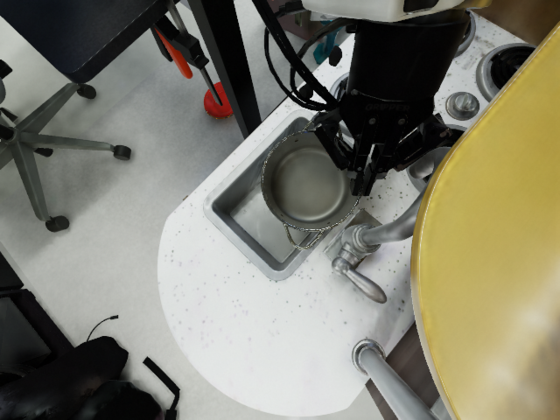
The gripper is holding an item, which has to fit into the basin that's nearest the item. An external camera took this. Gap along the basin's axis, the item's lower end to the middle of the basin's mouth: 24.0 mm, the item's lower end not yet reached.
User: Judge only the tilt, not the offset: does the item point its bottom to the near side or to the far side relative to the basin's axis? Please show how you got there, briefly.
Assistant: If it were straight, the item would be seen about 18° from end-on
It's seen about 5° from end-on
Its rear end leans 18 - 5 = 13° to the near side, so its bottom points to the far side
Answer: far side
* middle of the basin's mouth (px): (290, 188)
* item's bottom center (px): (309, 184)
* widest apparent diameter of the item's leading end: 68 px
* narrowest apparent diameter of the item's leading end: 68 px
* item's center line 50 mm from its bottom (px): (311, 181)
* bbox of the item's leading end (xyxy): [275, 150, 343, 218]
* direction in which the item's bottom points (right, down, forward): [0.08, -0.03, 1.00]
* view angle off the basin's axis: 17 degrees
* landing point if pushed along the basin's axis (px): (308, 189)
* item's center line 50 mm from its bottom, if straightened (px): (311, 173)
